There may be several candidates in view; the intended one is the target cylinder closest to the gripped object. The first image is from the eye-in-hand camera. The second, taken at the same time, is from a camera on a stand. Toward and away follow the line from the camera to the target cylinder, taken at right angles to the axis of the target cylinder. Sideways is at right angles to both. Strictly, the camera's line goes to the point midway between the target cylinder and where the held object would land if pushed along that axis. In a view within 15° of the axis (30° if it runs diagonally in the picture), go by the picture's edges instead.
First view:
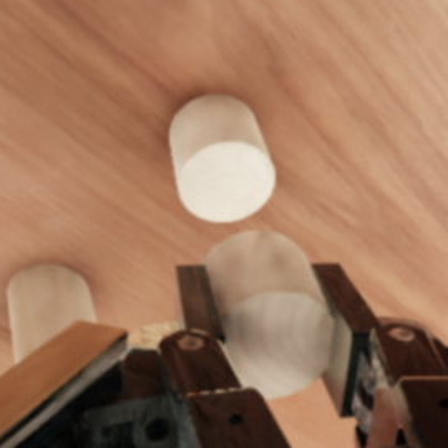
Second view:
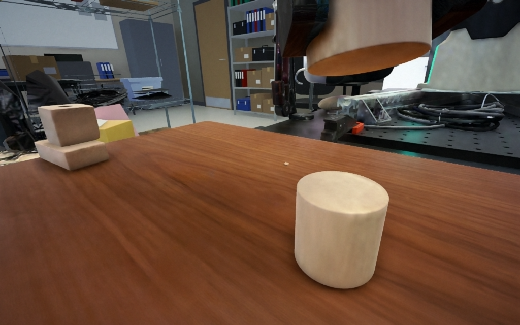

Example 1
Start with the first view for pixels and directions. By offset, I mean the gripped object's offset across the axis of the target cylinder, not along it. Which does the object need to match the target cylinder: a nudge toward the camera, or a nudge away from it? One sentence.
It needs a nudge toward the camera.
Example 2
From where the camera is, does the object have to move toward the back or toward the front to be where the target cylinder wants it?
front
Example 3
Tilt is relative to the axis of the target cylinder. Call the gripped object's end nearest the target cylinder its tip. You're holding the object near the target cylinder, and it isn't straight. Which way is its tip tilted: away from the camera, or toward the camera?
away
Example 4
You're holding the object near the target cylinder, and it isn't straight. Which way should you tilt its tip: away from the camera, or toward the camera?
toward
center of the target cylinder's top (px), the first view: (227, 184)
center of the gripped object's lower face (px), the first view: (253, 280)
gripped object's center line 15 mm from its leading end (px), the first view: (263, 311)
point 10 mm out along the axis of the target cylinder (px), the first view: (232, 204)
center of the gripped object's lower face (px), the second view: (363, 63)
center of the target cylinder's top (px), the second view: (340, 188)
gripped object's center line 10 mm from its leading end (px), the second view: (362, 22)
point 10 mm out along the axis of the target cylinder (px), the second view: (343, 160)
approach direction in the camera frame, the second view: [0.03, 0.93, 0.37]
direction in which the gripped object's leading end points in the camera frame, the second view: [0.09, 0.99, 0.14]
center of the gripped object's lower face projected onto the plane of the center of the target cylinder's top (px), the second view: (346, 192)
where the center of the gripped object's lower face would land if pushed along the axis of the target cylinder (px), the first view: (229, 192)
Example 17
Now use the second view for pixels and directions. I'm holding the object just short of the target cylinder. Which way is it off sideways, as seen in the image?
Right.
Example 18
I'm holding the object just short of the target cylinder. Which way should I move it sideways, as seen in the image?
Left.
